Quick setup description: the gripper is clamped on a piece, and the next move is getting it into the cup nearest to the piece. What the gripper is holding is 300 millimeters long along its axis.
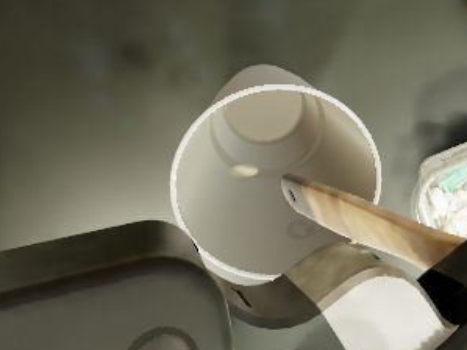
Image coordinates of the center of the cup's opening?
(280, 186)
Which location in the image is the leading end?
(290, 192)
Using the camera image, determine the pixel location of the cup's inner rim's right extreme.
(376, 163)
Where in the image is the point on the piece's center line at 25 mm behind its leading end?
(304, 198)
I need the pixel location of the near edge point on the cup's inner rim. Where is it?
(258, 90)
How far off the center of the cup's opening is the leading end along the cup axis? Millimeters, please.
19.8 mm
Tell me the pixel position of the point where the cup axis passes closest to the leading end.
(283, 201)
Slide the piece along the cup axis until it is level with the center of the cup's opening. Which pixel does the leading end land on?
(287, 177)
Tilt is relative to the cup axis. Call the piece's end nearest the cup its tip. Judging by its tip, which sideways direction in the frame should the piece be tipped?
Right
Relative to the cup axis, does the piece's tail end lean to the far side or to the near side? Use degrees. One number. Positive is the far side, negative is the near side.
-12
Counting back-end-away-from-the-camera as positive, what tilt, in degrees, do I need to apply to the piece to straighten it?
12 degrees
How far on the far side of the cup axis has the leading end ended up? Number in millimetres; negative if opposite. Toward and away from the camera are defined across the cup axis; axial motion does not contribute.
-3.3
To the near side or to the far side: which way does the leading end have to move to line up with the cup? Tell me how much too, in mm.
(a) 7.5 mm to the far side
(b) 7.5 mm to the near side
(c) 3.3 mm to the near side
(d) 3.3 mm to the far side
d
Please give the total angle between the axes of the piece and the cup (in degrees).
16 deg
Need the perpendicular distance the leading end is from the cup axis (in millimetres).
5.2 mm
